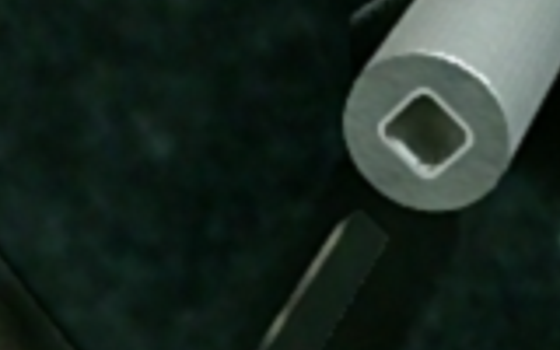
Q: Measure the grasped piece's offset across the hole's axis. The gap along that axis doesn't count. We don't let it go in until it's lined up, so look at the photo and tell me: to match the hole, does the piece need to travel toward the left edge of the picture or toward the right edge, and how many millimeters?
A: Toward the left edge, 1.7 mm
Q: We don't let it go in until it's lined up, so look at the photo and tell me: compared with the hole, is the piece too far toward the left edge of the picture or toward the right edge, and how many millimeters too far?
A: Toward the right edge, 1.7 mm
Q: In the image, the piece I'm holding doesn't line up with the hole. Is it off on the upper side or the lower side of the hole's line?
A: upper
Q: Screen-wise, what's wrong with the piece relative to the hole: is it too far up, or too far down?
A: It's too far up on the screen.
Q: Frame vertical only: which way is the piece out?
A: Toward the top
